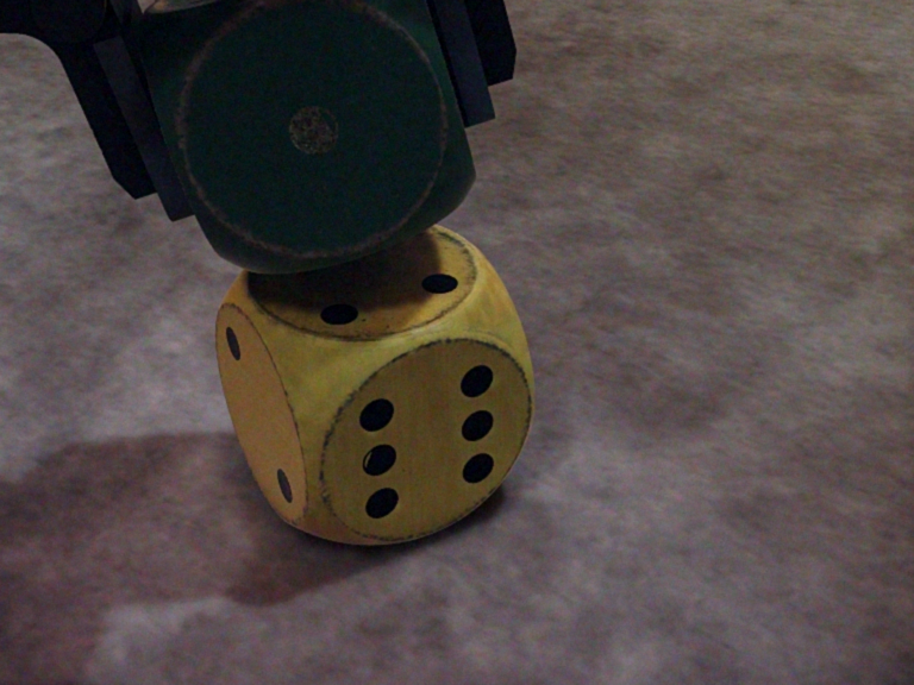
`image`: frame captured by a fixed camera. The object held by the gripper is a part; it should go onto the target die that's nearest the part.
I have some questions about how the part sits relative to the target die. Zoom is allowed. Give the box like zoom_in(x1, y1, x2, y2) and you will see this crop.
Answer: zoom_in(10, 0, 560, 550)
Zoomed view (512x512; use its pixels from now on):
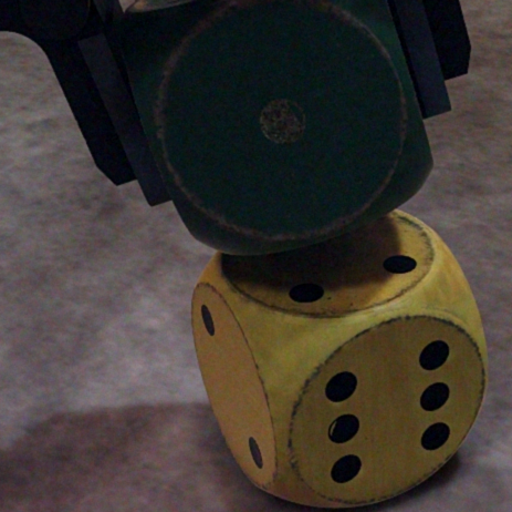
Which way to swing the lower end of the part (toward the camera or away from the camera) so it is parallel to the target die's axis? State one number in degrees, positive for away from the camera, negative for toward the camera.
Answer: 13
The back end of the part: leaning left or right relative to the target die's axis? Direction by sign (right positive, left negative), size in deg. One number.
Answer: -15
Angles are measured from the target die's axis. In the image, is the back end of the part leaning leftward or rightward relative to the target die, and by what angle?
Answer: Leftward, 15°
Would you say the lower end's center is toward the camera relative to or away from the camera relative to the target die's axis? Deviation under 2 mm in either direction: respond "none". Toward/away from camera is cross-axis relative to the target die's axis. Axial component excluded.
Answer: away
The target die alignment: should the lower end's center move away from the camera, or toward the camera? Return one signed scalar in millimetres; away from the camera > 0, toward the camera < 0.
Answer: -3
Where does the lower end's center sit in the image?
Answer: (319, 207)
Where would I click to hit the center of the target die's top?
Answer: (331, 254)
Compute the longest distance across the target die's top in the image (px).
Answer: 231 px
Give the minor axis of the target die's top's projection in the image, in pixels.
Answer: 121 px
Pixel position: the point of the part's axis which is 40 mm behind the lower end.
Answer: (255, 18)
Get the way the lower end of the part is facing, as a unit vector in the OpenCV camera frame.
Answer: [0.29, 0.88, 0.37]
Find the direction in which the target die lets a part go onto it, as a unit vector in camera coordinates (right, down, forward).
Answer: [0.02, 0.83, 0.56]
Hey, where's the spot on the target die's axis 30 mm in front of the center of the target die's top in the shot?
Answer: (323, 123)
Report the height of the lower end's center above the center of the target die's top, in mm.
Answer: 10 mm
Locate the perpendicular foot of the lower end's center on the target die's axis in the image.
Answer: (328, 213)
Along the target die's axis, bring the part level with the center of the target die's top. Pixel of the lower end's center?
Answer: (322, 248)
